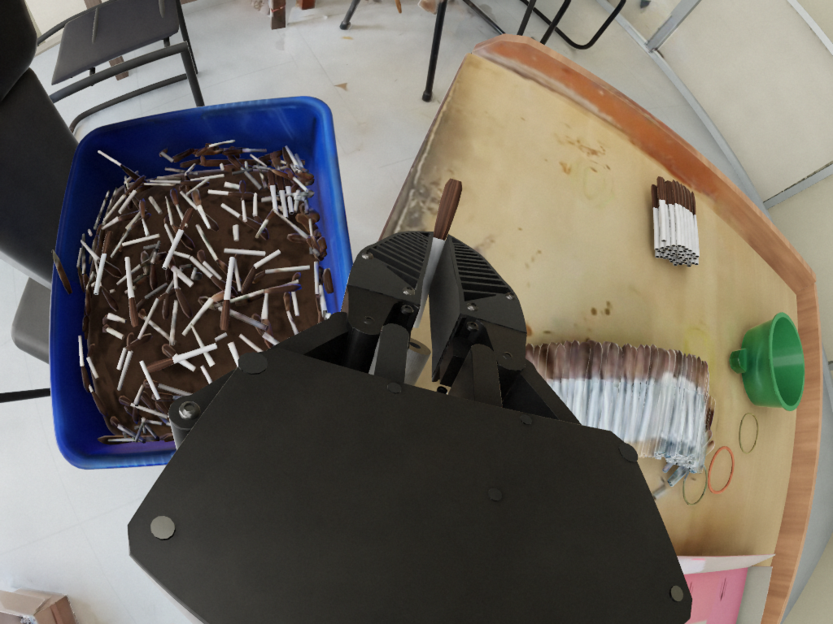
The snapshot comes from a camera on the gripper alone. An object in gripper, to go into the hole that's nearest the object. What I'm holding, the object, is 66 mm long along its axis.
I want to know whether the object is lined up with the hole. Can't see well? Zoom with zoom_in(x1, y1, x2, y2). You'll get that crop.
zoom_in(360, 260, 470, 370)
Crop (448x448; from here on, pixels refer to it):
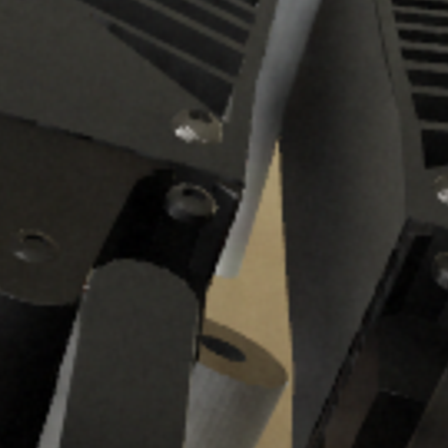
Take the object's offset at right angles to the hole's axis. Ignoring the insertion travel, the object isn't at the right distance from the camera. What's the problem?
It's too close to the camera.
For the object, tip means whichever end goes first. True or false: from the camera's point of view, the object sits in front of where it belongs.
True
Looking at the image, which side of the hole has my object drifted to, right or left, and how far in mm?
Left, 4.3 mm
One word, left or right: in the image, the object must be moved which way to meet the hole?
right
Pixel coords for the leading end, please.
(218, 270)
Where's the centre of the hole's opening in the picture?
(222, 348)
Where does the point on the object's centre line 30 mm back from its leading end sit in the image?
(293, 4)
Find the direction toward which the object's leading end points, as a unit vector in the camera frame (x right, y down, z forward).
[-0.26, 0.93, 0.24]
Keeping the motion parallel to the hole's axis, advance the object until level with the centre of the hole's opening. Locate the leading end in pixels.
(183, 341)
